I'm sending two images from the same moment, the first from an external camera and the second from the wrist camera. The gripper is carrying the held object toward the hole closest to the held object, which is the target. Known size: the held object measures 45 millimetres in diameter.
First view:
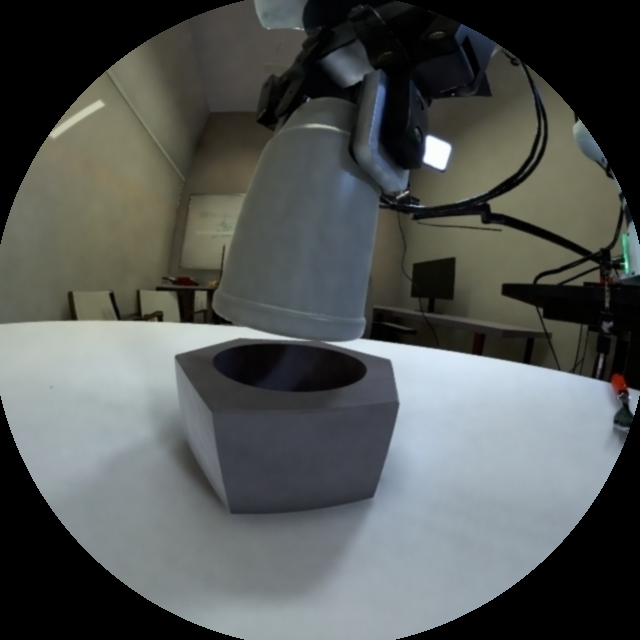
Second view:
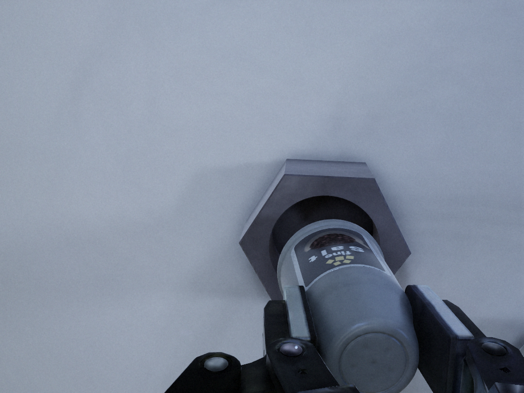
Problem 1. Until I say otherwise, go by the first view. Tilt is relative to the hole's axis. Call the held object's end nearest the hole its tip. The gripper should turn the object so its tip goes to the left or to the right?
So the tip goes to the right.

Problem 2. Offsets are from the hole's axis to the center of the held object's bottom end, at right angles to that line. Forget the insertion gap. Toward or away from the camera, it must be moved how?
Away from the camera

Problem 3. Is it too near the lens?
Yes

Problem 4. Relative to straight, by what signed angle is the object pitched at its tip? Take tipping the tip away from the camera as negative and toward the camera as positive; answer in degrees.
-3.3°

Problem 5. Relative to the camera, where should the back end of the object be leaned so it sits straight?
Away from the camera

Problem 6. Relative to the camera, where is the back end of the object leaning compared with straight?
Toward the camera

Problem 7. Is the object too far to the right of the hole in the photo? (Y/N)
N

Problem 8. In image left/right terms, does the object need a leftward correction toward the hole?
No

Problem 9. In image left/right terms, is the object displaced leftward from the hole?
Yes
